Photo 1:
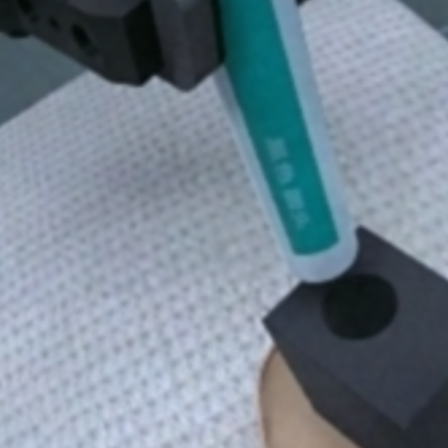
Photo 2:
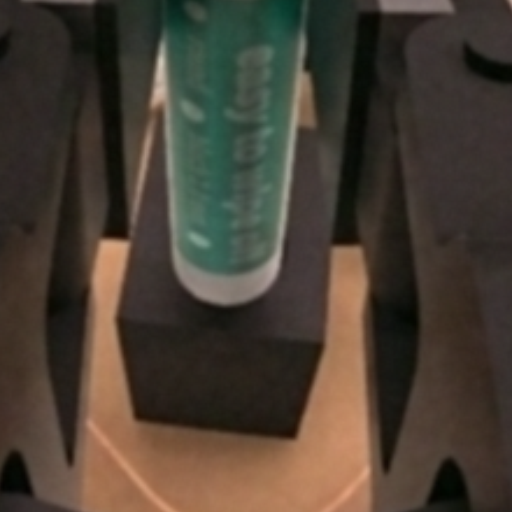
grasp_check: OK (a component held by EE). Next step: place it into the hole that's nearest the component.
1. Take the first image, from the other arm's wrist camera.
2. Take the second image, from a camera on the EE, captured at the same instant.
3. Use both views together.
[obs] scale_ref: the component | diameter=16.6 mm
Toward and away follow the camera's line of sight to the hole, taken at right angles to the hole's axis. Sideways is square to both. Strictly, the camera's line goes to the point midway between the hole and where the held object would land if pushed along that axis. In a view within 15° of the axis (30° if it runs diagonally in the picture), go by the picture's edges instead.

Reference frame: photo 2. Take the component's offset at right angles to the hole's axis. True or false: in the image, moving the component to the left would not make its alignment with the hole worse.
False
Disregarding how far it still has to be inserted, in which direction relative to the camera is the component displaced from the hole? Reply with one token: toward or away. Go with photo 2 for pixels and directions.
toward
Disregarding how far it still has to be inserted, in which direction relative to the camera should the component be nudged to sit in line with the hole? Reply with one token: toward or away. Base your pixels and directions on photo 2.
away
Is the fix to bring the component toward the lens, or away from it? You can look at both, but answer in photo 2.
Away from the lens, 9.4 mm.
